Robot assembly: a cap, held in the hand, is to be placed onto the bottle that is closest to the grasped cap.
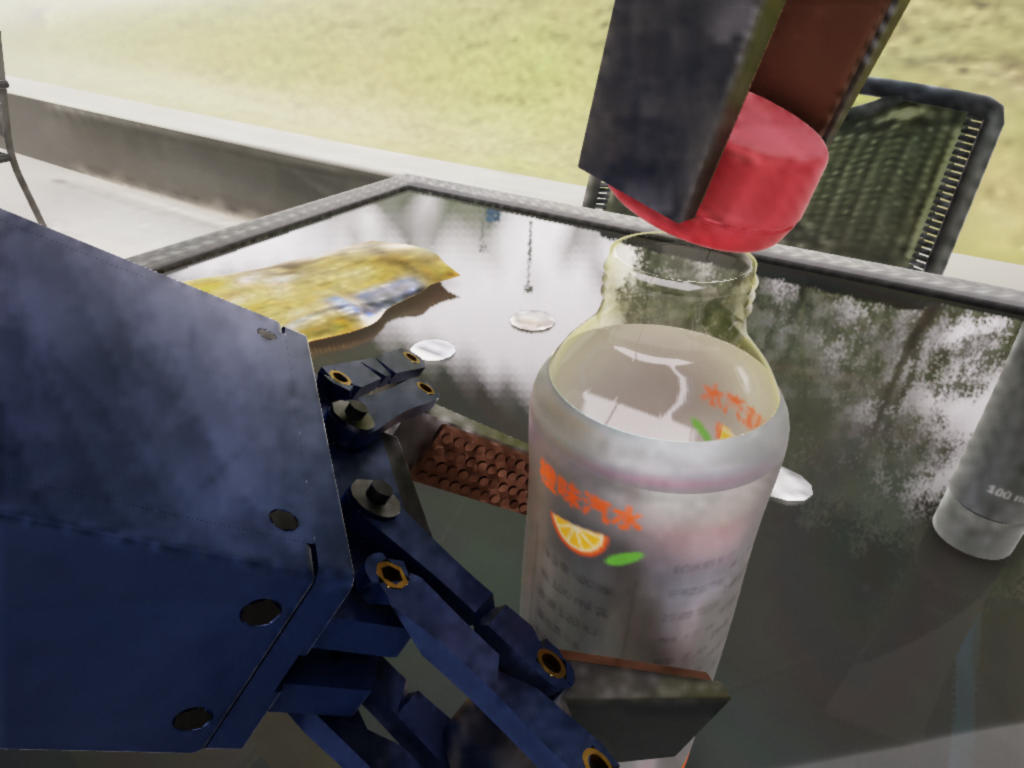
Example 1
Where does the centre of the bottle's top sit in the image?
(682, 254)
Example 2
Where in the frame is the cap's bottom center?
(690, 200)
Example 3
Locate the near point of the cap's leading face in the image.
(678, 242)
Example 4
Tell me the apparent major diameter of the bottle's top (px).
150 px
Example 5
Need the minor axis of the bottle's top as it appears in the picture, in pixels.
49 px
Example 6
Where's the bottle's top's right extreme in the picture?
(758, 263)
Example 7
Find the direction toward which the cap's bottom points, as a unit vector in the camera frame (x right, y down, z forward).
[-0.25, 0.70, 0.67]
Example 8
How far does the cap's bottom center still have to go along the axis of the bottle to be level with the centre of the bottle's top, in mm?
11.0 mm
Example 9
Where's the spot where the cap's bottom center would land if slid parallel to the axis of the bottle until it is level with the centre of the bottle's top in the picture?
(680, 254)
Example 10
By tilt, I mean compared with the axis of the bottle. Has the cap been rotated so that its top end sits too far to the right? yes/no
yes
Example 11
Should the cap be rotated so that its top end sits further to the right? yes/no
no
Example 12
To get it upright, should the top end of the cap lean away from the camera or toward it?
away
